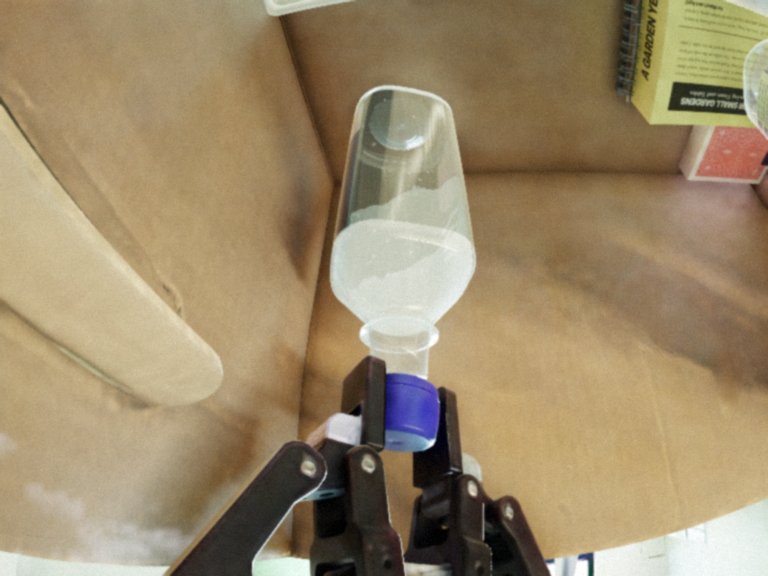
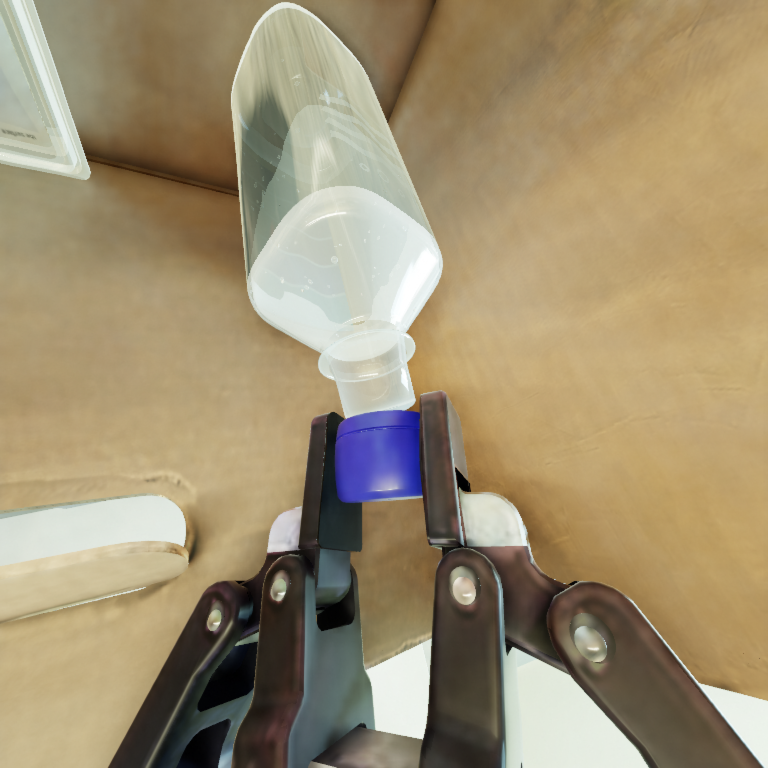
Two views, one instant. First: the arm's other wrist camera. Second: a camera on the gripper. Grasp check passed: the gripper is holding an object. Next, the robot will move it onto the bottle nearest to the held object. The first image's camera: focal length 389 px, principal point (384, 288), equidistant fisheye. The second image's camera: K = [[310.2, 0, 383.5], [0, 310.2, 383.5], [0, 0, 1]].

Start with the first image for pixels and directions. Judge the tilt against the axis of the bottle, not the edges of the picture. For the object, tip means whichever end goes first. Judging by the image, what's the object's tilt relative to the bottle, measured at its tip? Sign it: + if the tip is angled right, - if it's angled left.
6°
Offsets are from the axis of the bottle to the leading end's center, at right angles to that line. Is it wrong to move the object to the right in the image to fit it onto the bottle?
Yes
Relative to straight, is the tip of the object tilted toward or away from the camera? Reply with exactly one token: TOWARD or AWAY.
AWAY
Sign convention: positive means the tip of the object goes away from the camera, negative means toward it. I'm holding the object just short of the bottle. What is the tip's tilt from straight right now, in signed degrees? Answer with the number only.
8
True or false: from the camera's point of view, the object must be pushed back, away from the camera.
True
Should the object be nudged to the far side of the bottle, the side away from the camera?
Yes
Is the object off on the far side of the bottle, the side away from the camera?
No
